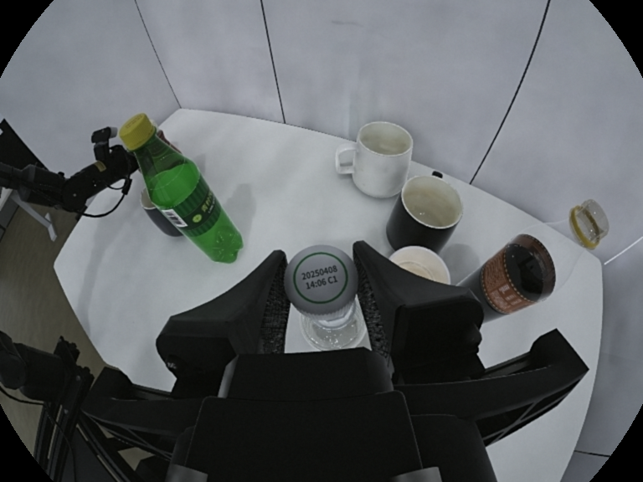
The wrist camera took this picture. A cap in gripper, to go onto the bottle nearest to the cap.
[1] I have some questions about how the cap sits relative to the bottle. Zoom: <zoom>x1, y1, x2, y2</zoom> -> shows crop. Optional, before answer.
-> <zoom>260, 250, 370, 360</zoom>
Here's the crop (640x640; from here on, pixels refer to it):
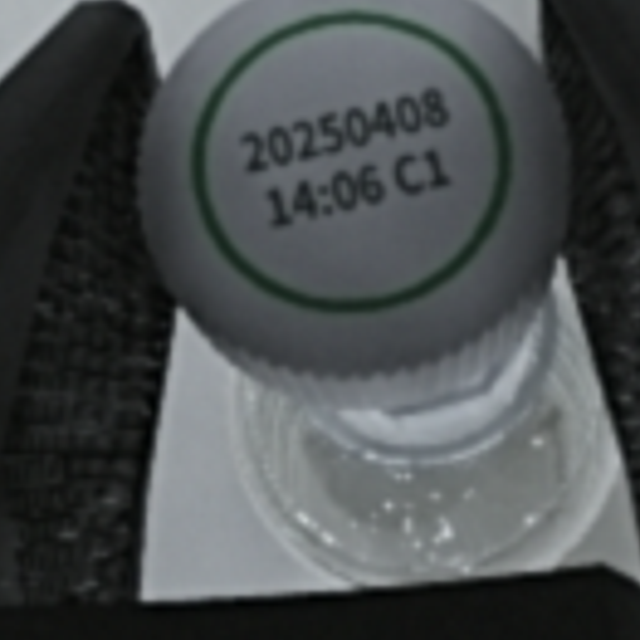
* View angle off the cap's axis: 17°
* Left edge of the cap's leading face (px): (166, 218)

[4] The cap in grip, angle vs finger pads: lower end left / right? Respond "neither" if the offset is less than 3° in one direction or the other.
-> neither
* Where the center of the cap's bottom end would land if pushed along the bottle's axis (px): (385, 319)

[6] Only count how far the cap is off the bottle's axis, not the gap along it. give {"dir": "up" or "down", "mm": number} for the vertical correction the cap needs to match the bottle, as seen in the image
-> {"dir": "up", "mm": 2.4}

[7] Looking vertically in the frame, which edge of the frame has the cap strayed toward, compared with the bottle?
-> The bottom edge

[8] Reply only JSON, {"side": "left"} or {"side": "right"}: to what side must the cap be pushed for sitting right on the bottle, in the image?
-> {"side": "right"}

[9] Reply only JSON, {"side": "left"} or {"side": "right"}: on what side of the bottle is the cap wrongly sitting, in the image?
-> {"side": "left"}
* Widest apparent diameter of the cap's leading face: 397 px
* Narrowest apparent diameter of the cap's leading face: 376 px
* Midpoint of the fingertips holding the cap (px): (353, 69)
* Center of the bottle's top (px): (412, 295)
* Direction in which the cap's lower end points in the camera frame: [0.07, 0.46, 0.89]

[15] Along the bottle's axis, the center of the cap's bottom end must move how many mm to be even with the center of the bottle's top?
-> Can't tell exactly from nearly end-on: about 29 to 45 mm. A side view would settle it.
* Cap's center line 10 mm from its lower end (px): (354, 176)
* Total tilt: 0°
